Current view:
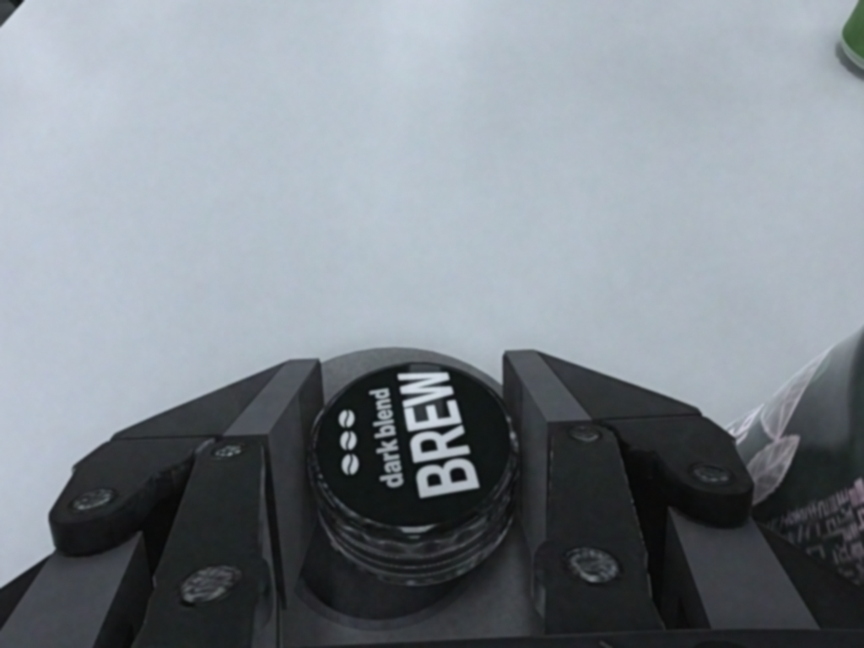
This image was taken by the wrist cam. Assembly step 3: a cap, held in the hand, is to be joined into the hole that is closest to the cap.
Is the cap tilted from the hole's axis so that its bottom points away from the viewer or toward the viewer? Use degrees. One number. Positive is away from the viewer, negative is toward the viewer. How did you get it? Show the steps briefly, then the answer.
If it were straight, the cap would be seen about 18° from end-on
It's seen about 30° from end-on
Its back end leans 30 - 18 = 12° away from the viewer, so its bottom points toward the viewer
So: -12

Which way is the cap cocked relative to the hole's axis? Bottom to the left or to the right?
Left

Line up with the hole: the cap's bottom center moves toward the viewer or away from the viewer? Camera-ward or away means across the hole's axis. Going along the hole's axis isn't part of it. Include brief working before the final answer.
Bottom at x=417, y=487, hole at x=383, y=499
Gap along the axis ≈ 8.2 mm
Pushed straight in, it lands at x=419, y=500
Its miss has a component of 11.1 px toward the viewer
Scale that way ≈ 4.75 px/mm
Offset = 11.1 / 4.75 = 2.3 mm
So: Away

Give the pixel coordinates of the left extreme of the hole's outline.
x=278, y=530

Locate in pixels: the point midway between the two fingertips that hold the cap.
x=415, y=416

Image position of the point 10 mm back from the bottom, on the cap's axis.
x=415, y=459

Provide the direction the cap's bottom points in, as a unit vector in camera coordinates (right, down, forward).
[0.03, 0.74, 0.67]
